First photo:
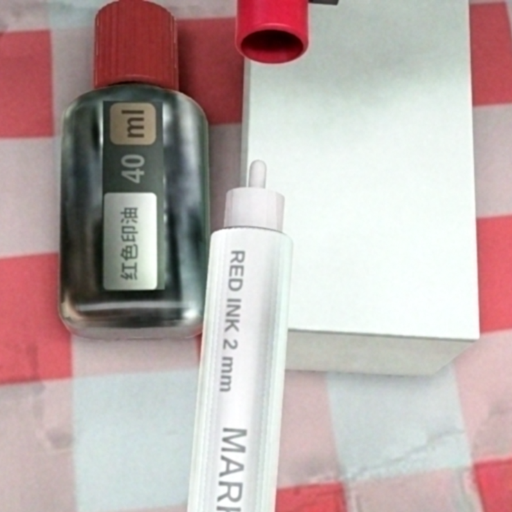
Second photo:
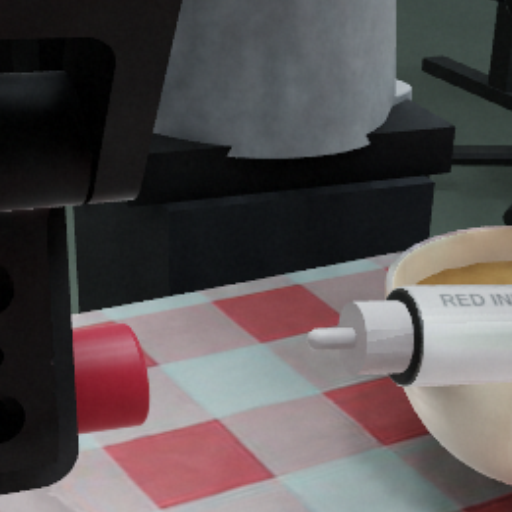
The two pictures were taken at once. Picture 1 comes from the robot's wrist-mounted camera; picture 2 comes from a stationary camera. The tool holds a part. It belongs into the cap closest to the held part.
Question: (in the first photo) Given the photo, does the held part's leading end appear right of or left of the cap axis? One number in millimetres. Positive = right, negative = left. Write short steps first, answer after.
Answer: Leading end at [258, 159], cap at [272, 46]
Gap along the axis ≈ 24.5 mm
Pushed straight in, it lands at [260, 38]
Its miss has a component of 11.7 px left
Scale that way ≈ 5.32 px/mm
Offset = 11.7 / 5.32 = 2.2 mm
Answer: -2.2
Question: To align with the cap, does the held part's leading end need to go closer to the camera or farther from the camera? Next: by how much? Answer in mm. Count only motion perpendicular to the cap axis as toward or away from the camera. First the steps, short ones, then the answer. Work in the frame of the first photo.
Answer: The first photo: leading end at [258, 159], cap at [272, 46]
The second photo: leading end at [307, 340], cap at [134, 374]
Let g be the gap along the axis, d the offset away from the first photo's camera, and s the offset to the right in the first photo
s ≈ -2.2 mm
In the first photo it looks 19.6 mm out along the axis: 0.86 g + 0.51 d = 19.6
In the second photo it looks -1.3 mm across the axis (down is positive): 0.84 d - 0.54 s = -1.3
Solving: g = 24.5 mm, d = -3.0 mm
Answer: 3.0 mm farther
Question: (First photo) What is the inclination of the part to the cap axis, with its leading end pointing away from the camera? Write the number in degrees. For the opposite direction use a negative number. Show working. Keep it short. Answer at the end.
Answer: If it were straight, the part would be seen about 66° from end-on
It's seen about 71° from end-on
Its rear end leans 71 - 66 = 5° farther from the camera, so its leading end points closer to the camera
Answer: -5
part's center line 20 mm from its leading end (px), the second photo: [433, 336]
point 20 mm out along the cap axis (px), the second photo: [271, 354]
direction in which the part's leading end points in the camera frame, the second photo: [-0.90, 0.09, -0.43]
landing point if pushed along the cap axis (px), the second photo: [139, 363]
